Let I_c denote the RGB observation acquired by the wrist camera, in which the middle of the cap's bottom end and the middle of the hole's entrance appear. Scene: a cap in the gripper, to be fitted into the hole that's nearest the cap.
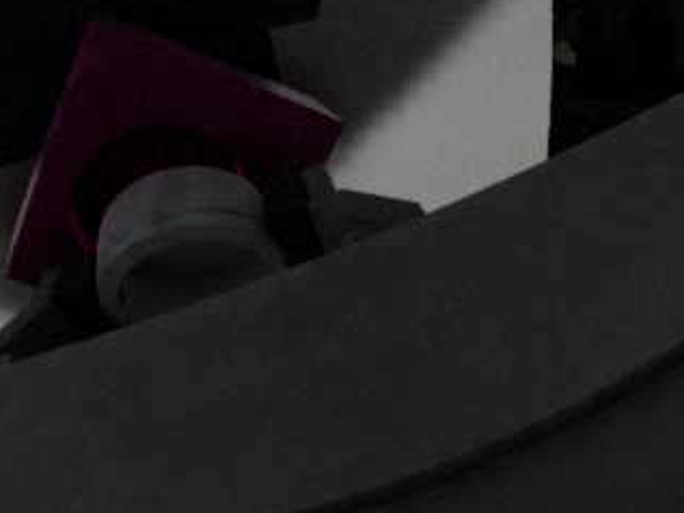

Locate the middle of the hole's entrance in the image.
[161, 210]
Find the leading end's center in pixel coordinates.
[184, 223]
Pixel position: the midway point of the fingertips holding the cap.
[192, 242]
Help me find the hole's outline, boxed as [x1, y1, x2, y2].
[71, 124, 247, 285]
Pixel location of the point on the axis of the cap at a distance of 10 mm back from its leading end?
[190, 257]
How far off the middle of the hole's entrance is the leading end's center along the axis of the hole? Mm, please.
7.6 mm
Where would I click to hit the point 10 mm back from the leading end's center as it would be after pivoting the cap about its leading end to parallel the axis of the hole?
[191, 245]
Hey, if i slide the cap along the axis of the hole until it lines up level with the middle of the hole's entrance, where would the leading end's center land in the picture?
[179, 209]
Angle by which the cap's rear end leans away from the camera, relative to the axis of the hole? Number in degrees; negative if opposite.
18
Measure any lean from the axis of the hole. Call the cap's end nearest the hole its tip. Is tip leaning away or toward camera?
toward
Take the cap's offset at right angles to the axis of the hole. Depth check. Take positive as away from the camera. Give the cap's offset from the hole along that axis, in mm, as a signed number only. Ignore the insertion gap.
+1.2
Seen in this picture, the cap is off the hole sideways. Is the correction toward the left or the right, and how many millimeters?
Toward the left, 4.2 mm
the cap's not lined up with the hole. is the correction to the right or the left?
to the left
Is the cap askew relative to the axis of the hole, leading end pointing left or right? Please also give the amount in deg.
6° right
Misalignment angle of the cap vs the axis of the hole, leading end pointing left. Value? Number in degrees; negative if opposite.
-6
